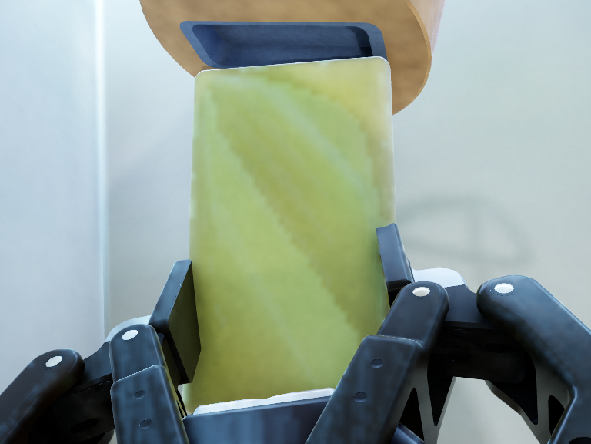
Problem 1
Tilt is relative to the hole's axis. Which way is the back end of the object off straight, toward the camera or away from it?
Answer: Away from the camera, by 4°.

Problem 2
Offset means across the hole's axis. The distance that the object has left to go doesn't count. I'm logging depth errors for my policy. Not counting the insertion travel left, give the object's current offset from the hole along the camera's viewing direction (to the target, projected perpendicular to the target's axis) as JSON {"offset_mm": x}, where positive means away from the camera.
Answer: {"offset_mm": -4.2}

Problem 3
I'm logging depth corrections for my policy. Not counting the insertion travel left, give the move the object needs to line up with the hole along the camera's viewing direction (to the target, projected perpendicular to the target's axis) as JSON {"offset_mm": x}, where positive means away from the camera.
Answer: {"offset_mm": 4.2}

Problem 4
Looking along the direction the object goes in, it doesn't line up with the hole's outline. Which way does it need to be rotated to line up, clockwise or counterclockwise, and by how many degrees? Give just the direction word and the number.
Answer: counterclockwise 9

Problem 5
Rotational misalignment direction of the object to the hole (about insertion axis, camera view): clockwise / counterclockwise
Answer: clockwise

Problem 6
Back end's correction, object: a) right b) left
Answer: b

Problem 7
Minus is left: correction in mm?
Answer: -6.9 mm
